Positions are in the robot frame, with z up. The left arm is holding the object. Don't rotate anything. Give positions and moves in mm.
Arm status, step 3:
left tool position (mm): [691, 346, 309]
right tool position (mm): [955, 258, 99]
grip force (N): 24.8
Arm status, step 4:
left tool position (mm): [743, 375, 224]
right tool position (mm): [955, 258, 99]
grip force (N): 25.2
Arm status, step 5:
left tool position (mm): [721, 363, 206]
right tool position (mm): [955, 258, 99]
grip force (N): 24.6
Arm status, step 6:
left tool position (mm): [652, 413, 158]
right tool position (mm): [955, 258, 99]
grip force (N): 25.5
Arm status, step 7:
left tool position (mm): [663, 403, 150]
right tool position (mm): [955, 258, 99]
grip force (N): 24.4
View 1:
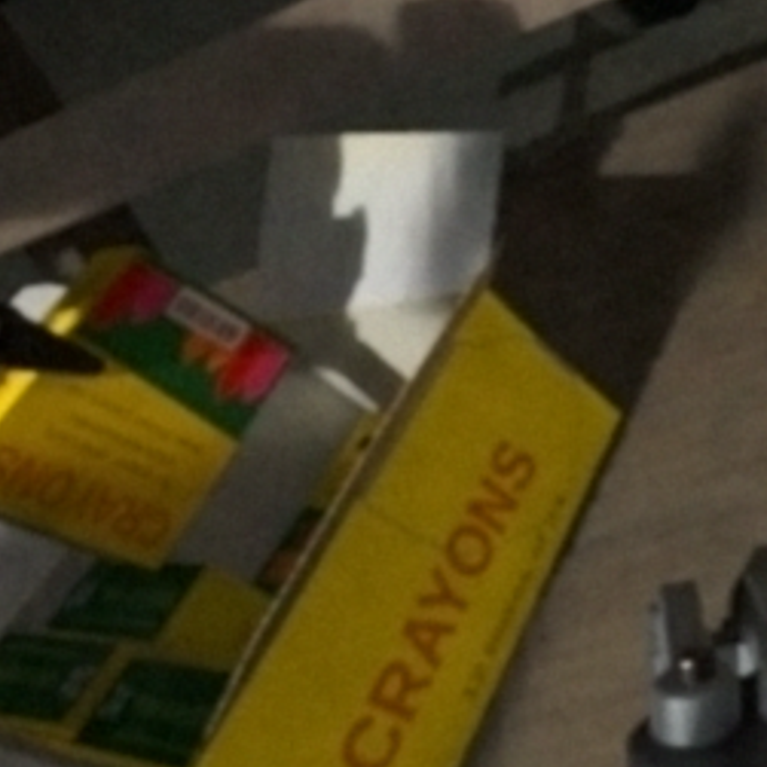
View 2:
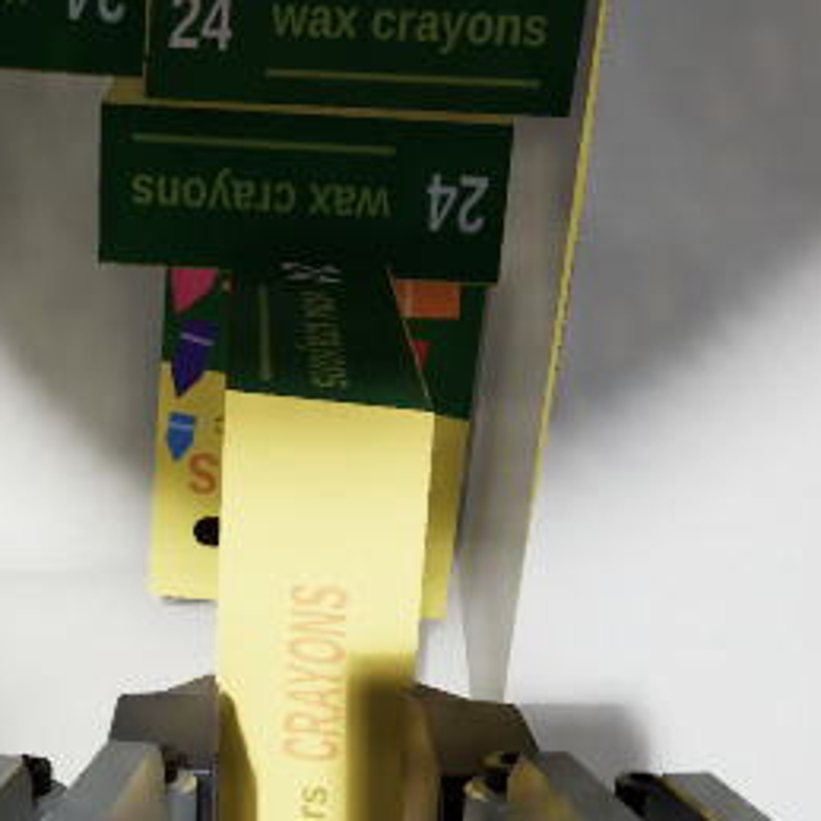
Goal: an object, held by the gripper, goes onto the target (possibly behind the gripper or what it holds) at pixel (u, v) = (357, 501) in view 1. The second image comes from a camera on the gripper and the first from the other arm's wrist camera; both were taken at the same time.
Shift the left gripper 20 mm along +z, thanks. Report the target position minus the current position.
[0, 0, 20]
